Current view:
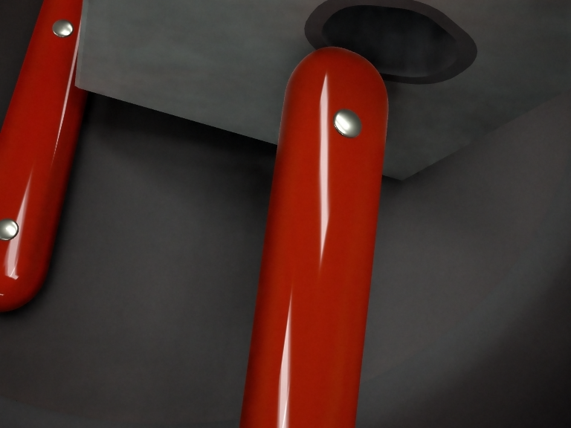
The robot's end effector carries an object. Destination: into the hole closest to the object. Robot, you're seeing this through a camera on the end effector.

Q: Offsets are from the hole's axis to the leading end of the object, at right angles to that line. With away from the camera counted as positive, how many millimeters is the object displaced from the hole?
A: 3.4 mm

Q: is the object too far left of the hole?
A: yes

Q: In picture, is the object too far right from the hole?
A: No

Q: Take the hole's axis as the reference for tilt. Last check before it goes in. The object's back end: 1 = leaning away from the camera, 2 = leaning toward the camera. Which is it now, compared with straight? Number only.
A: 2
